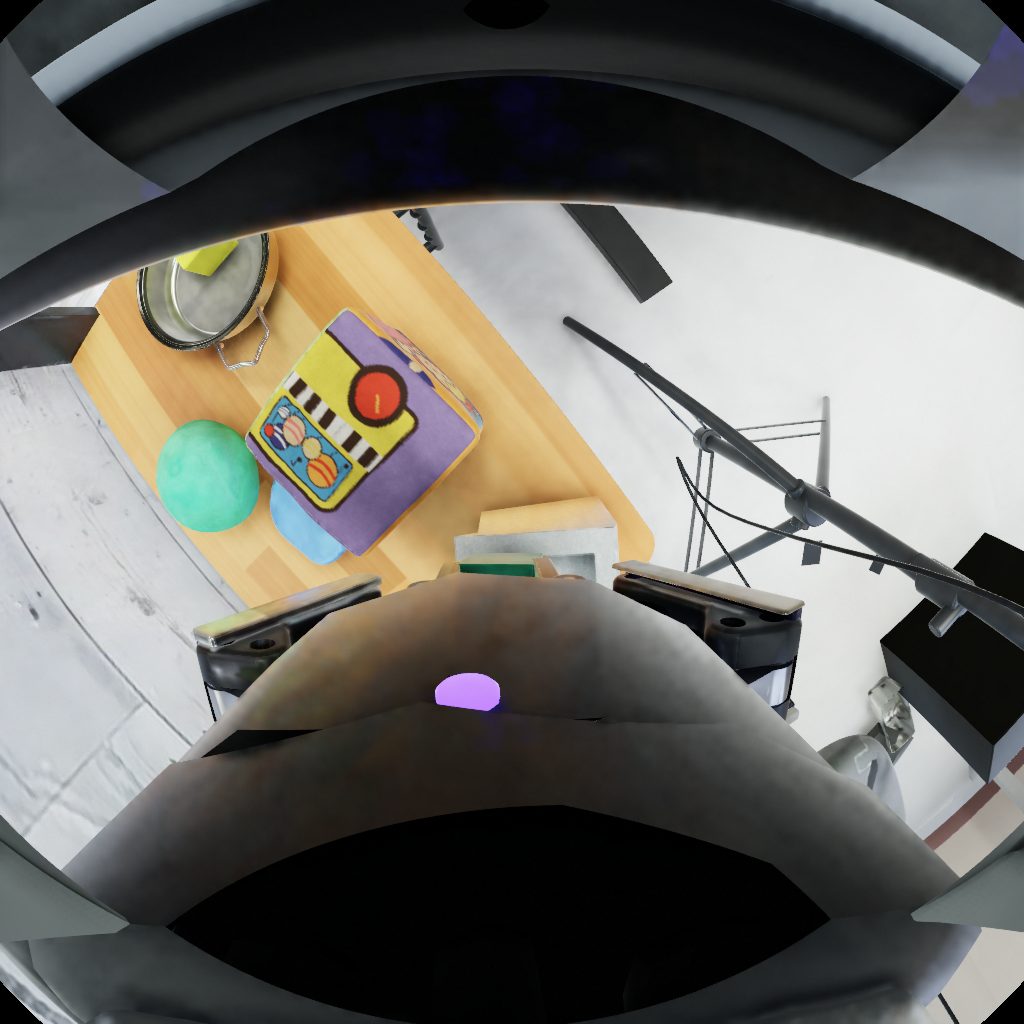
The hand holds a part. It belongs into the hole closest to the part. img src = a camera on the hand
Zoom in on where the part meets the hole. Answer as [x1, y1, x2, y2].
[410, 440, 710, 740]
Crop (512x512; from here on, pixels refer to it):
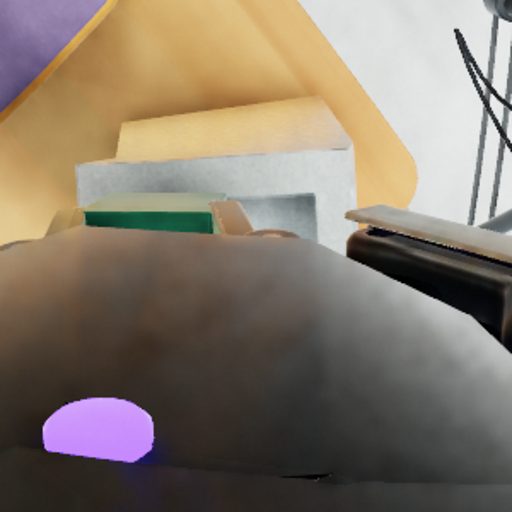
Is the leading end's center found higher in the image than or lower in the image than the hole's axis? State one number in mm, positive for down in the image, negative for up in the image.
-2
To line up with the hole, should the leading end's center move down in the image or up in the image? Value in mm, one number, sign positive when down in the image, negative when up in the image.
2
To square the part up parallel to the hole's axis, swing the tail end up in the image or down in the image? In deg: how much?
up, 3.1°
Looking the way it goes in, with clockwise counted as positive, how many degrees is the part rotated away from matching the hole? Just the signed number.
+3.3
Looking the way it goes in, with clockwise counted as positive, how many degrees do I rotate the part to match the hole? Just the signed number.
-3.3
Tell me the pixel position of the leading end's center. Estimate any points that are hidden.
(169, 249)
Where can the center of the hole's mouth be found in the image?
(257, 256)
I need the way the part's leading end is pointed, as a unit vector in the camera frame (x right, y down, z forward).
[0.17, -0.07, 0.98]
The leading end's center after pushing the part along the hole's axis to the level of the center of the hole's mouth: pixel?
(173, 246)
